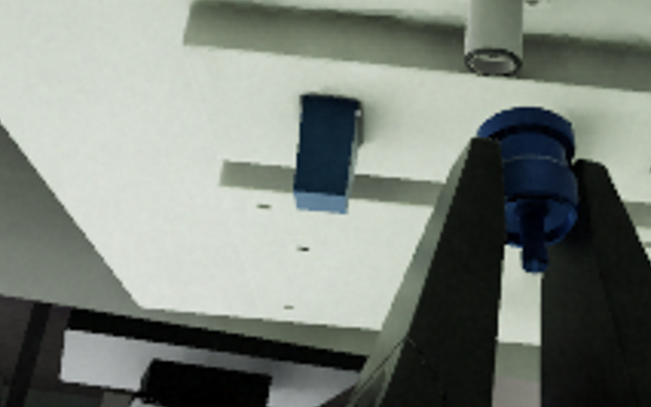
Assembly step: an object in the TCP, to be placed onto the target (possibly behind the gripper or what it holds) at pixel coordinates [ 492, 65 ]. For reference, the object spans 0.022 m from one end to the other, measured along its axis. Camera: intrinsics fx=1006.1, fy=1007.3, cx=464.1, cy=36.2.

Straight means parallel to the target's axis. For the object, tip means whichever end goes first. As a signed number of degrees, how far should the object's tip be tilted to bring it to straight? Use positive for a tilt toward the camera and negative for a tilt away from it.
+16°

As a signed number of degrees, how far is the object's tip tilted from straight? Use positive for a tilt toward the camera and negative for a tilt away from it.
-16°

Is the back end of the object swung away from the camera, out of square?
No

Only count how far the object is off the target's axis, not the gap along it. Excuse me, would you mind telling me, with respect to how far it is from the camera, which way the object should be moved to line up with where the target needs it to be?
Nearer the camera

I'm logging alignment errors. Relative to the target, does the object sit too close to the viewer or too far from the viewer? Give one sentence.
It sits too far from the viewer.

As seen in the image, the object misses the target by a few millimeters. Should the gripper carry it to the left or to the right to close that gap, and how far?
To the left, 5.2 mm

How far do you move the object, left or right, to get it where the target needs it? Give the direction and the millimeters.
5.2 mm left

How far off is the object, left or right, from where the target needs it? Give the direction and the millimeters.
5.2 mm right

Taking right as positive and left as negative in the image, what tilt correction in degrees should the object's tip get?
5°
